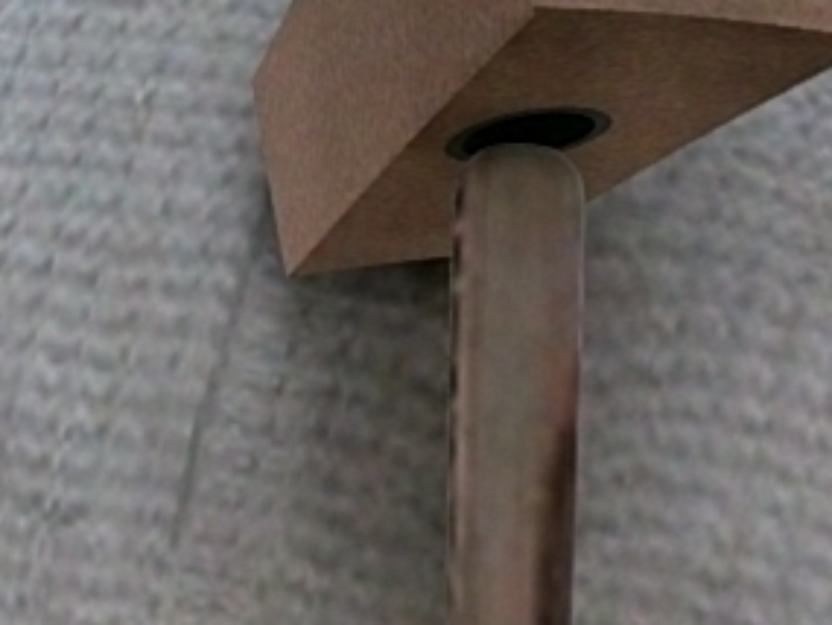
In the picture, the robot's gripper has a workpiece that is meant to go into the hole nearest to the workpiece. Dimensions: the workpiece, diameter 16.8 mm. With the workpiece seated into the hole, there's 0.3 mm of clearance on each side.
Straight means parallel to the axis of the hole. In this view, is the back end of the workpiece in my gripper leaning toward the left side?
Yes
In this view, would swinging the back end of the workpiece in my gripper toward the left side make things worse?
Yes
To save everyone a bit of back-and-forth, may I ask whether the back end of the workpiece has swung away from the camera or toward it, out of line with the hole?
Toward
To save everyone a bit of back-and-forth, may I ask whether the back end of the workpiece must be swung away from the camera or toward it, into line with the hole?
Away
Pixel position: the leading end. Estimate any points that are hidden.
(520, 156)
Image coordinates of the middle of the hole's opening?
(528, 136)
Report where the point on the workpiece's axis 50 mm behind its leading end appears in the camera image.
(510, 531)
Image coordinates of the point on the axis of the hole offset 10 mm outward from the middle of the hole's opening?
(542, 206)
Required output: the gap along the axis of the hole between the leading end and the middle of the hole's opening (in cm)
0.24 cm
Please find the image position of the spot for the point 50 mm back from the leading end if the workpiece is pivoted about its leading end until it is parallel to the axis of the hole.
(590, 525)
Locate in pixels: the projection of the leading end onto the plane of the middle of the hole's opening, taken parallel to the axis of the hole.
(516, 139)
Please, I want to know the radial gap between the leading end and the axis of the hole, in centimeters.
0.18 cm
